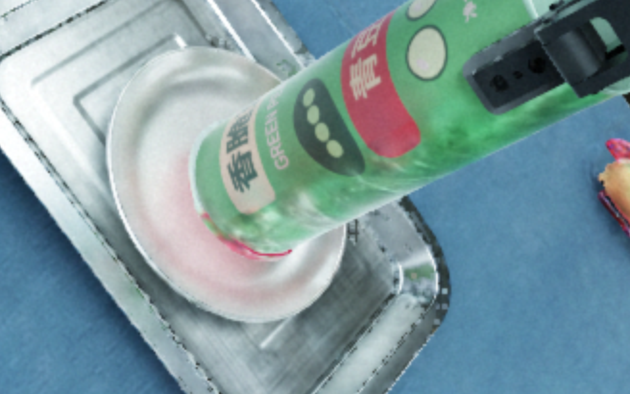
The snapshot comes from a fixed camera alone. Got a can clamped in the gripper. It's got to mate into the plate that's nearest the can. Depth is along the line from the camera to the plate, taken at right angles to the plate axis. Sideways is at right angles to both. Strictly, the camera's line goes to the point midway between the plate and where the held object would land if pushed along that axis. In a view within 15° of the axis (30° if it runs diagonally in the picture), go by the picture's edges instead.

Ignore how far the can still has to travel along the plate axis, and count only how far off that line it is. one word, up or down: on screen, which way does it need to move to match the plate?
up
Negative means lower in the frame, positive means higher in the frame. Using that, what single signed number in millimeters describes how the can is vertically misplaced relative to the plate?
-7.6 mm
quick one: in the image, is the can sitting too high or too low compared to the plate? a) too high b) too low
b
